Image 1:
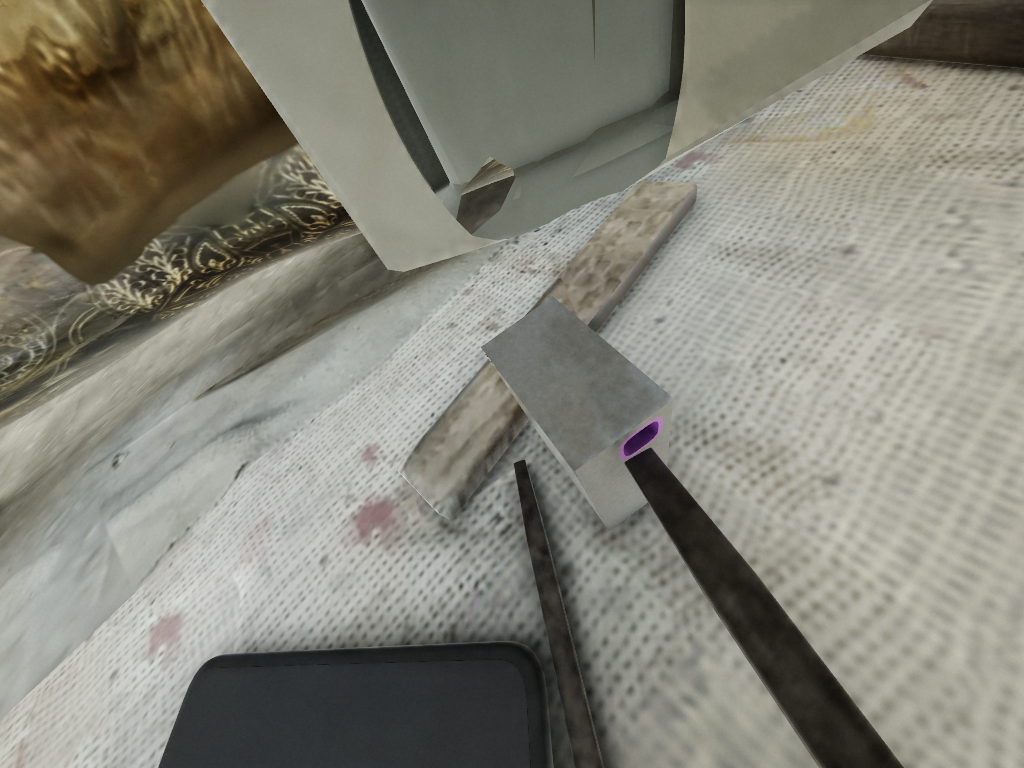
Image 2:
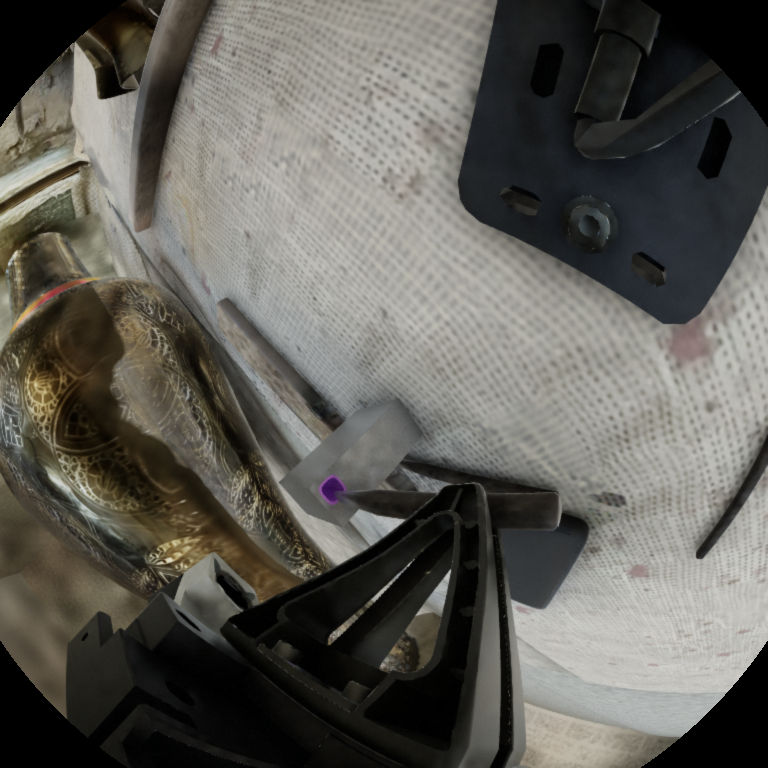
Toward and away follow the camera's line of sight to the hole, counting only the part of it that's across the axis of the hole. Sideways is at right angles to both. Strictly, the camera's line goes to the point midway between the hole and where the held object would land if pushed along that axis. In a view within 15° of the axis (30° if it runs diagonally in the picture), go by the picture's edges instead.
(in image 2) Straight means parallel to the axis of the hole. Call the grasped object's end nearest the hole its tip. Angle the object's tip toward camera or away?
away
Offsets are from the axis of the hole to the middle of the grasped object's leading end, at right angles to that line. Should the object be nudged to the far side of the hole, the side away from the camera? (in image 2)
No
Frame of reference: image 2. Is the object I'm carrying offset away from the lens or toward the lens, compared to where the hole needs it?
It's offset away from the lens.
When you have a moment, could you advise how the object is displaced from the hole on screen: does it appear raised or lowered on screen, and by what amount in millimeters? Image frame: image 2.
Lowered, 3 mm
